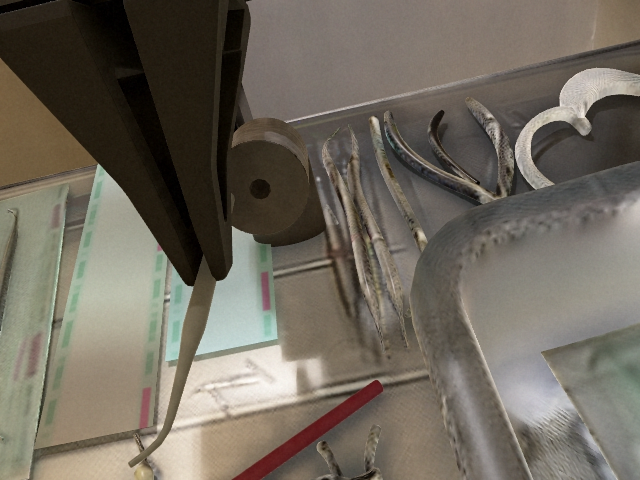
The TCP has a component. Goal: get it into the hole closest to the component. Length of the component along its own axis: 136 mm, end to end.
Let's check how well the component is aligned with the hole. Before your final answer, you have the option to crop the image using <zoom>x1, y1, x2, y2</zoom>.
<zoom>160, 110, 310, 260</zoom>
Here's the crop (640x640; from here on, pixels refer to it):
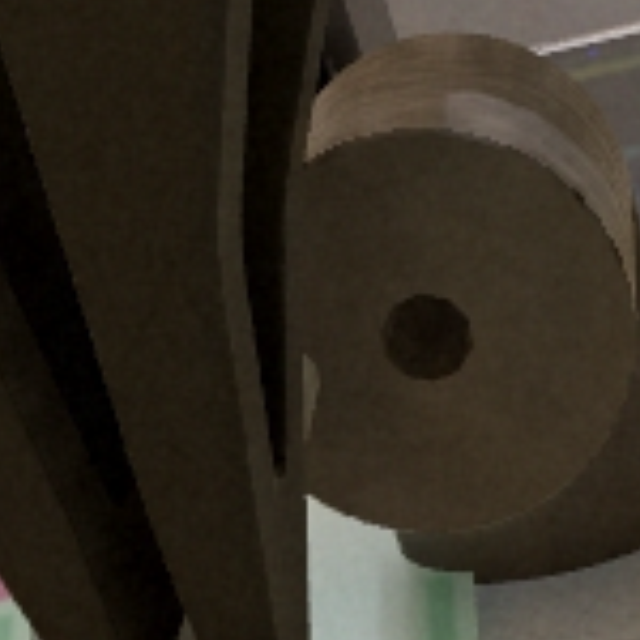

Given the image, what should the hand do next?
Swing the component's rear end 2 degrees left and 3 degrees towards the camera, pivoting on its leading end. Move the component 10 mm right and 6 mm towards the camera. Then guide it straight in.
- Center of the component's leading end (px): x=288, y=375
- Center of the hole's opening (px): x=426, y=337
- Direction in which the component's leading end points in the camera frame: [-0.04, -0.40, 0.92]
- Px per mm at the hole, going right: 11.6
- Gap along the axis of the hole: 2 mm
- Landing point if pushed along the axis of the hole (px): x=291, y=368
